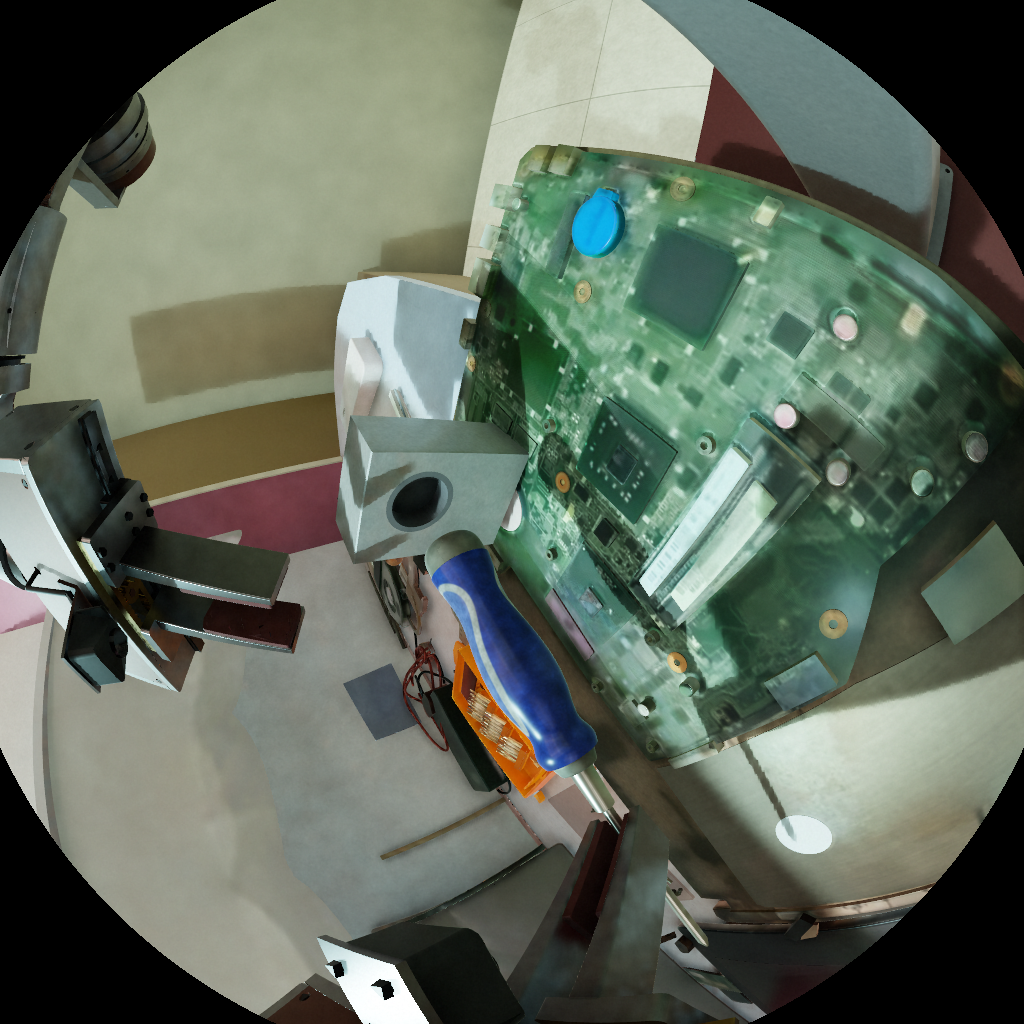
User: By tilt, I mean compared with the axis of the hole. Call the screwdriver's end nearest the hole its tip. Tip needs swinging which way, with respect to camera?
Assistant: Away from the camera.

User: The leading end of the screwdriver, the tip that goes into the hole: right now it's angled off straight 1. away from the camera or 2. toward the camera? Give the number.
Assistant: 2

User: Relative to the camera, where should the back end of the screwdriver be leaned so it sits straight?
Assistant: Toward the camera
